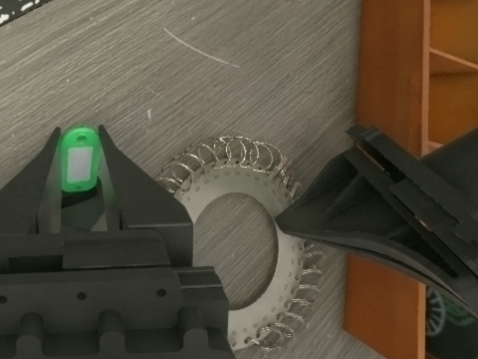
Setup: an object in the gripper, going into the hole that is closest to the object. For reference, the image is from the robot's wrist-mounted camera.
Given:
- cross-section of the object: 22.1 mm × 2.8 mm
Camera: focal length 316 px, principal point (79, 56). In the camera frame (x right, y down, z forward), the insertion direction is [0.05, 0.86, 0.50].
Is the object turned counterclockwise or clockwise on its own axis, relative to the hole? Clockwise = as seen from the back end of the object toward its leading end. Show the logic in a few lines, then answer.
Across its leading end, its midline runs from (64, 191) to (91, 188)
Matched to the hole, that would run from (65, 193) to (90, 186)
So it's rolled about 12° clockwise
Answer: clockwise
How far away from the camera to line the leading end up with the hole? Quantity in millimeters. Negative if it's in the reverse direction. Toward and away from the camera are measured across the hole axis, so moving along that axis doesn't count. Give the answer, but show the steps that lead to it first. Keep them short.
Leading end at (77, 190), hole at (77, 198)
Gap along the axis ≈ 3.5 mm
Pushed straight in, it lands at (78, 193)
Its miss has a component of 4.1 px farther from the camera
Scale that way ≈ 1.44 px/mm
Offset = 4.1 / 1.44 = 2.8 mm
Answer: -2.8
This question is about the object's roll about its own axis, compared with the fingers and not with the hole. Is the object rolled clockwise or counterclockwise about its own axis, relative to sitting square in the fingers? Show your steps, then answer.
Across its leading end, its midline runs from (64, 191) to (91, 188)
Square in the fingers, that would run from (64, 189) to (91, 190)
So it's rolled about 7° counterclockwise
Answer: counterclockwise
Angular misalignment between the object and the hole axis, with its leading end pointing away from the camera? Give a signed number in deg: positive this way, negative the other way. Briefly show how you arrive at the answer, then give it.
Leading end at (77, 190)
30 mm back along its center line: (80, 155)
If it were straight, that would be at (75, 155)
The difference has a component of 0.3 px closer to the camera
At about 1.37 px/mm, that's 0.3 / 1.37 = 0.2 mm
Its back end leans asin(0.2 / 30) = 0° that way
Answer: 0
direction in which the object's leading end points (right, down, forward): [-0.04, 0.86, 0.50]
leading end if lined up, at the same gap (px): (77, 194)
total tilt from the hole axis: 5 degrees
